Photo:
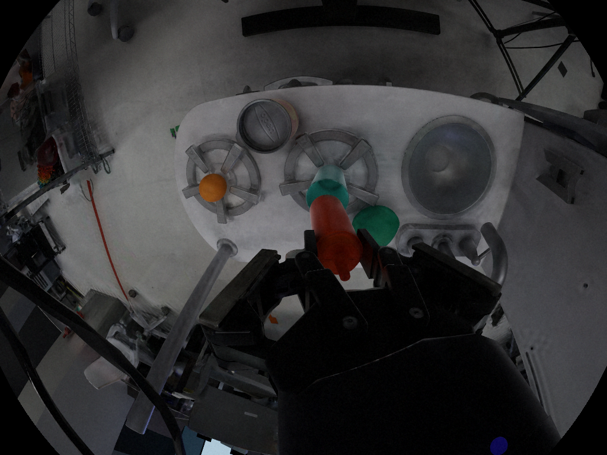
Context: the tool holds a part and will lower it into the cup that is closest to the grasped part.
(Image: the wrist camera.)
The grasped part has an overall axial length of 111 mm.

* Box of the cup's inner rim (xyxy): [306, 179, 348, 216]
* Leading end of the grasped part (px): (326, 210)
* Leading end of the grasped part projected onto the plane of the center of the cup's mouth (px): (327, 200)
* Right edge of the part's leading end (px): (343, 211)
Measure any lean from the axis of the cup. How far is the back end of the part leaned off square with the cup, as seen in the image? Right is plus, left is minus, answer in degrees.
8°
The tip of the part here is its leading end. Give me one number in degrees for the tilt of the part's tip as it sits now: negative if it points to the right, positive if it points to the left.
+8°
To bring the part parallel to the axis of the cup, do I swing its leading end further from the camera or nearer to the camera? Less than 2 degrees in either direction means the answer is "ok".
Nearer
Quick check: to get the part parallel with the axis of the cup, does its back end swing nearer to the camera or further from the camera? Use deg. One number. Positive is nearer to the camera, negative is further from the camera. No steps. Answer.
-10
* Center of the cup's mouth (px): (327, 199)
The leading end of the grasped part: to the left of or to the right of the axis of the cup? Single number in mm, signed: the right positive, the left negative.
+1
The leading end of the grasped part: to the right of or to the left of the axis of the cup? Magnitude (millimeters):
Right, 1 mm
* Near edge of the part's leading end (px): (328, 194)
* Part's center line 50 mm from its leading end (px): (332, 231)
